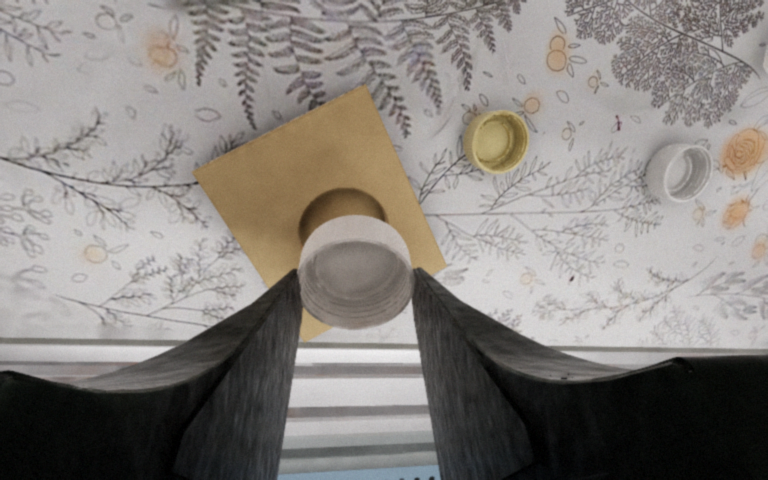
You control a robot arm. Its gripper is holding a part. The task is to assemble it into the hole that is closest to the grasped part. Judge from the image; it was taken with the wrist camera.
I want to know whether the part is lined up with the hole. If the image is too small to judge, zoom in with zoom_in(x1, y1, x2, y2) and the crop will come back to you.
zoom_in(280, 180, 470, 370)
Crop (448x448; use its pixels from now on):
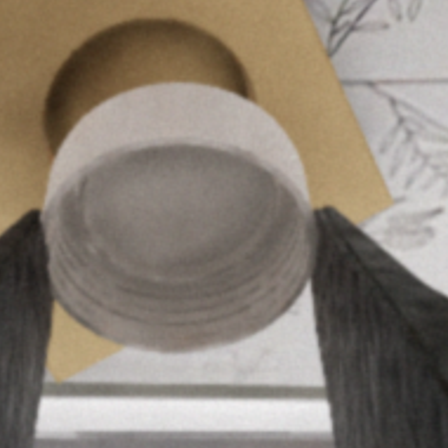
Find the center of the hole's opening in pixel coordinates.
[153, 125]
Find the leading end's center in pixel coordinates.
[178, 187]
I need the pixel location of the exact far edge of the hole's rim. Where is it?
[190, 217]
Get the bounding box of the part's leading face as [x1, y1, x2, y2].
[52, 78, 301, 280]
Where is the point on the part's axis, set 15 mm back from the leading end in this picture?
[178, 247]
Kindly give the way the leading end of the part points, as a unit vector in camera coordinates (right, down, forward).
[-0.07, -0.55, 0.83]
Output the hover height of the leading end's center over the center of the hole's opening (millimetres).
33 mm
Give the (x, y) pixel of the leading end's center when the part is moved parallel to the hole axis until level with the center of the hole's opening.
[153, 128]
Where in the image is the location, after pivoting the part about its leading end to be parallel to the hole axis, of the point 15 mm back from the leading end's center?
[192, 222]
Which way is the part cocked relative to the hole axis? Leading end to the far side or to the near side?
Near side
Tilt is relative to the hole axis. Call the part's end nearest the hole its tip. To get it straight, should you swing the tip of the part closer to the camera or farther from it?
farther
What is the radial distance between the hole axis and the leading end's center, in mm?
1 mm
